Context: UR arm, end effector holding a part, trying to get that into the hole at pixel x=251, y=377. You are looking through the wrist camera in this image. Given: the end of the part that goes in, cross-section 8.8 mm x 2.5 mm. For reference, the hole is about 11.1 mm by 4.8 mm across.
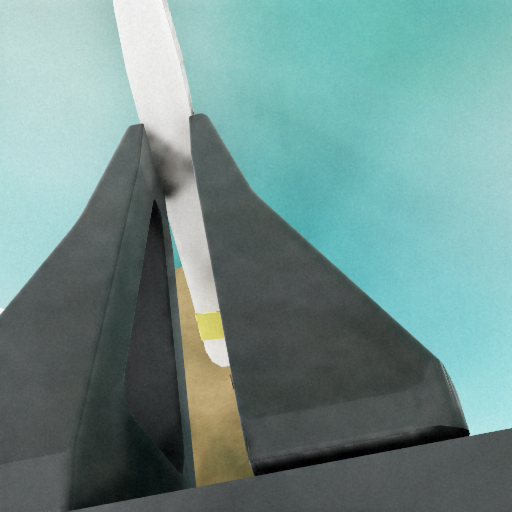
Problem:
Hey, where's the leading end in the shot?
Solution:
(226, 363)
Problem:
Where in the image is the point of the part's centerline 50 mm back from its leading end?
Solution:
(184, 198)
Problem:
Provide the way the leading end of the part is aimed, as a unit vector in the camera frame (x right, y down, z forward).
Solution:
[0.14, 0.79, 0.60]
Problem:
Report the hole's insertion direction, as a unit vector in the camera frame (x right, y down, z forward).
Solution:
[0.15, 0.75, 0.65]
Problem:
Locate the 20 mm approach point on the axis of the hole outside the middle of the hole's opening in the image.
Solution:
(238, 324)
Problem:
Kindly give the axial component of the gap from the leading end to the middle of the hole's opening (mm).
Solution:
1.8 mm
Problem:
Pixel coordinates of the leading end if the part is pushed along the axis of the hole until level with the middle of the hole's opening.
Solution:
(227, 367)
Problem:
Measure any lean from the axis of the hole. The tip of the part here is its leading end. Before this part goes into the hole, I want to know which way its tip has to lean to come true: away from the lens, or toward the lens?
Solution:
Away from the lens
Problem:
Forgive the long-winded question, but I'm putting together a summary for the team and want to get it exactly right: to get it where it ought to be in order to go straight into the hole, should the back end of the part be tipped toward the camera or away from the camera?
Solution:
Toward
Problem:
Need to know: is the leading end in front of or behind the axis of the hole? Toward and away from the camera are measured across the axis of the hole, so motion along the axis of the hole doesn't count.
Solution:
behind
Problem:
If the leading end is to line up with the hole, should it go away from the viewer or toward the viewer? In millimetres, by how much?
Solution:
toward, 5.3 mm
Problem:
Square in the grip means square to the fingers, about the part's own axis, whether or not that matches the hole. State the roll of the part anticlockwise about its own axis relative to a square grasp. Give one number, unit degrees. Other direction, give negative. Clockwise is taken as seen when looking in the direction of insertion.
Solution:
-6
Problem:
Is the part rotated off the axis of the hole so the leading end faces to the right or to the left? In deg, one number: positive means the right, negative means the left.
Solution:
-1
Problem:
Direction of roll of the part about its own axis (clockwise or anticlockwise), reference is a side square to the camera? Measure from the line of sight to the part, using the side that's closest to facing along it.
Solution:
clockwise
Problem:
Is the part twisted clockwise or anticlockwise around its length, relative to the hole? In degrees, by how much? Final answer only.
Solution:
clockwise, 6°
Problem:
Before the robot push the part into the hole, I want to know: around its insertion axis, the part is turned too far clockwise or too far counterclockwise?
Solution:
Too far clockwise
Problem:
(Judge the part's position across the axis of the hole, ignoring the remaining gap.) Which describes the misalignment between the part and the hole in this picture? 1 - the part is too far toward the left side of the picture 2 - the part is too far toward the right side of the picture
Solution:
1
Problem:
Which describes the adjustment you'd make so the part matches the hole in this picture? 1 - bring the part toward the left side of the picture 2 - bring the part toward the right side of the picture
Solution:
2
